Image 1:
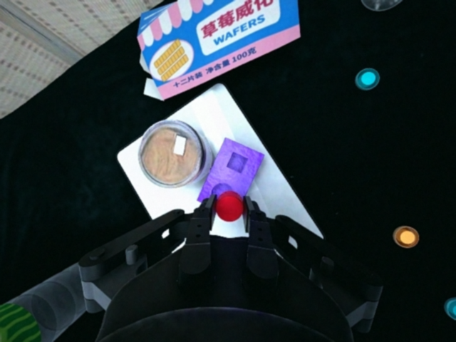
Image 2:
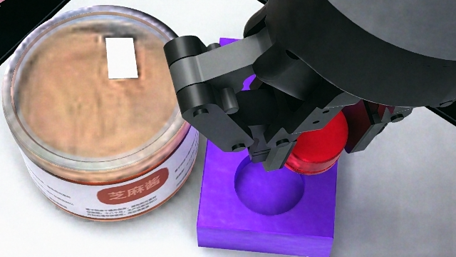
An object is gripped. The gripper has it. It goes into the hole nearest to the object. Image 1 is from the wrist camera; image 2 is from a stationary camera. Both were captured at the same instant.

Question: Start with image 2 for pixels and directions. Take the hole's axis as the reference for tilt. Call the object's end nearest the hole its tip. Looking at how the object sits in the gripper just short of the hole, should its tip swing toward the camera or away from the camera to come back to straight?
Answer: Its tip should swing 6.9° toward the camera.
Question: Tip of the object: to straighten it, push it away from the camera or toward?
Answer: Toward
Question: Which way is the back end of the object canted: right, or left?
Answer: It's canted right.
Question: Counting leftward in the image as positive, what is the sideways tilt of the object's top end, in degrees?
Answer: -8.2°
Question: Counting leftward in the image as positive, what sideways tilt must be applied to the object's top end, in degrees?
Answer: 8.2°
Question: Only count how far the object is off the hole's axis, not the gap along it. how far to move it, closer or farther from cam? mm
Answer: closer, 3.3 mm
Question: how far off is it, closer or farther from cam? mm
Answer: farther, 3.3 mm
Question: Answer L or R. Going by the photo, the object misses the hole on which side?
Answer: R
